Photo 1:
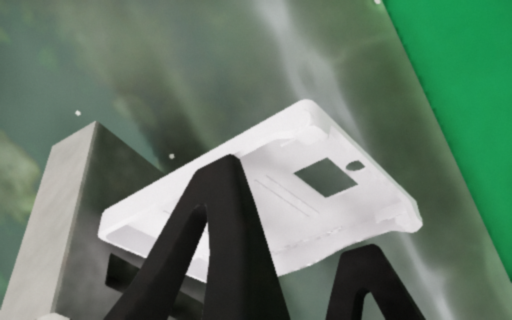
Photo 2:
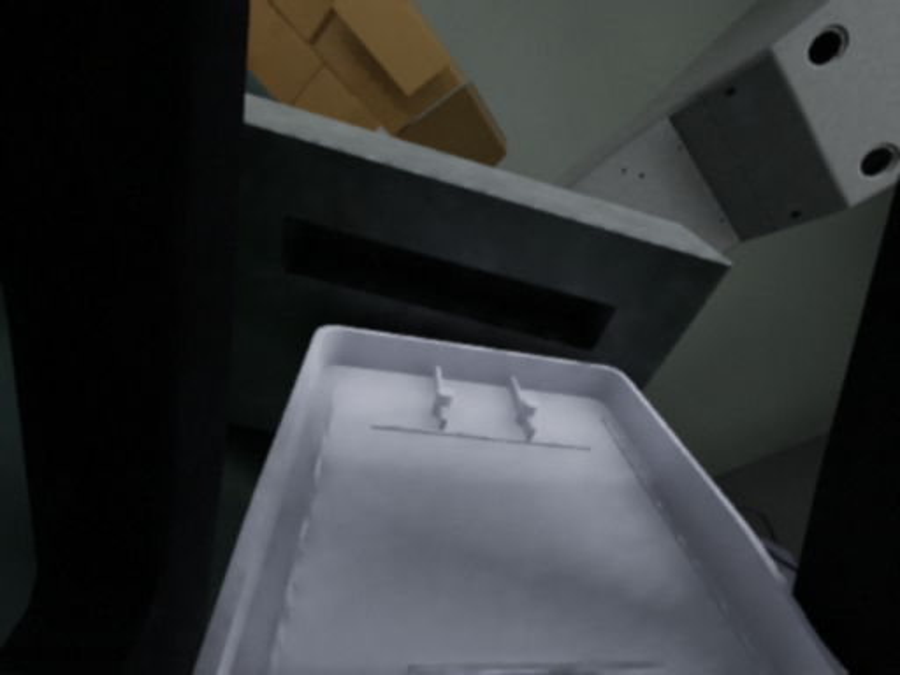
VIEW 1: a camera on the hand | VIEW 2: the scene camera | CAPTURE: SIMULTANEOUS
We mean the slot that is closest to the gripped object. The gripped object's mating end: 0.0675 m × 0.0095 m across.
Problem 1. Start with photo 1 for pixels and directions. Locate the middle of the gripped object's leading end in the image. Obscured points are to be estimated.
(170, 257)

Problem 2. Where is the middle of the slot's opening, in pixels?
(175, 303)

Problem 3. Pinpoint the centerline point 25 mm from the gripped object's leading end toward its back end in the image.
(218, 236)

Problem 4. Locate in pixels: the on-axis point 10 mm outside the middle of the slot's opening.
(196, 295)

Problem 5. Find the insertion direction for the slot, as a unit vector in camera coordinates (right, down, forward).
[-0.85, 0.39, 0.35]

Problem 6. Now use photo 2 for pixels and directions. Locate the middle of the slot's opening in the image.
(449, 288)

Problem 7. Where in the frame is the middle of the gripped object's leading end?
(475, 364)

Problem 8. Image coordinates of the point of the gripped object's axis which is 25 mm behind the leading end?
(499, 447)

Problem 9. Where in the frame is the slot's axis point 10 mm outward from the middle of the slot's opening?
(446, 312)

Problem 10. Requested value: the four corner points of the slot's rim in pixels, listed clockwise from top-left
(283, 215), (617, 307), (592, 351), (281, 270)

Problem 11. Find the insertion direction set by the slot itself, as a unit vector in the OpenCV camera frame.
[0.06, -0.55, 0.84]

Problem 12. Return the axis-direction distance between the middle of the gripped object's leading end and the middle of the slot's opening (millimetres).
5.0

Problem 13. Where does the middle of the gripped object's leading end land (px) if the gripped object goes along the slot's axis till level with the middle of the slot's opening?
(475, 350)

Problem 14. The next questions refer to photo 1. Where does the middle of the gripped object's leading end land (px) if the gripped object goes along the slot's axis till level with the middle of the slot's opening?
(160, 261)

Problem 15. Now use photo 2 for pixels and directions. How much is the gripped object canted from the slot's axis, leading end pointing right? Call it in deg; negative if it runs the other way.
-8.8

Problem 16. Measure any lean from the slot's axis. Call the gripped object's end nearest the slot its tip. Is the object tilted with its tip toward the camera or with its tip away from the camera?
It's tilted 3.2° with its tip away from the camera.

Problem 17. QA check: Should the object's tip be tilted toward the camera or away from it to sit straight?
The tip should be tilted 3.2° toward the camera.

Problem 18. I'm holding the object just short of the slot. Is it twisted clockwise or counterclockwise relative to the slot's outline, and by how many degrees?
Counterclockwise, 1.9 degrees.

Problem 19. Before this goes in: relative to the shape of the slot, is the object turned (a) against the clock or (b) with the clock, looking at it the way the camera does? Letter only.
a

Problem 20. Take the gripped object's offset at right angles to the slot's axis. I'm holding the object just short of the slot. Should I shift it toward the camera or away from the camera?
I should shift it toward the camera.

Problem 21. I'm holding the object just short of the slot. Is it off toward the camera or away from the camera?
It's off away from the camera.
